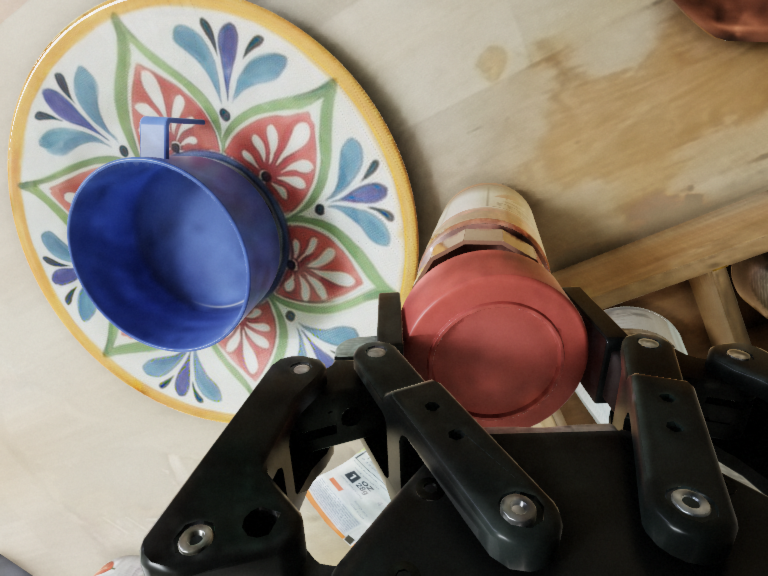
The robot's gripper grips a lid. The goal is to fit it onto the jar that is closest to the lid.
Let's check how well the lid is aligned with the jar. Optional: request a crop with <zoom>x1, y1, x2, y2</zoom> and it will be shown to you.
<zoom>330, 150, 640, 460</zoom>
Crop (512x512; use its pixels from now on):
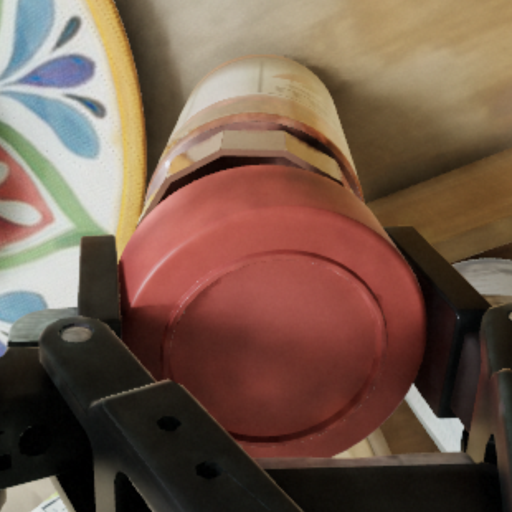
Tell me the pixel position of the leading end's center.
[252, 298]
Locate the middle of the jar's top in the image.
[249, 259]
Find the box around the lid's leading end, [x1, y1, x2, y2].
[111, 164, 394, 416]
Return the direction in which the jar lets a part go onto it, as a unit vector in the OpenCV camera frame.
[0.20, -0.35, 0.92]
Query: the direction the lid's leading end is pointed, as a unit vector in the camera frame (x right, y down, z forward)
[0.00, -0.39, 0.92]
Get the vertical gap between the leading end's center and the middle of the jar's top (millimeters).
12.5
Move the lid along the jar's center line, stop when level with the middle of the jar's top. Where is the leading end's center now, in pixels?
[252, 273]
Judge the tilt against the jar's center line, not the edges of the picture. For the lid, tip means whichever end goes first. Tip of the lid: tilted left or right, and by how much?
Left by 11°
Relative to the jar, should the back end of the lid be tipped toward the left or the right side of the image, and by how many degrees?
Toward the left side, 11 degrees
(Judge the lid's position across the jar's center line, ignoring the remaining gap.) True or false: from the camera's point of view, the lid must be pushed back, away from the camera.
False
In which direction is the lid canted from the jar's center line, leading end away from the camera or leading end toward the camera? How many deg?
3 degrees toward
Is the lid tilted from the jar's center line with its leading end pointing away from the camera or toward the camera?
Toward
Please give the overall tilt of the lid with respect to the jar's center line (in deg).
12
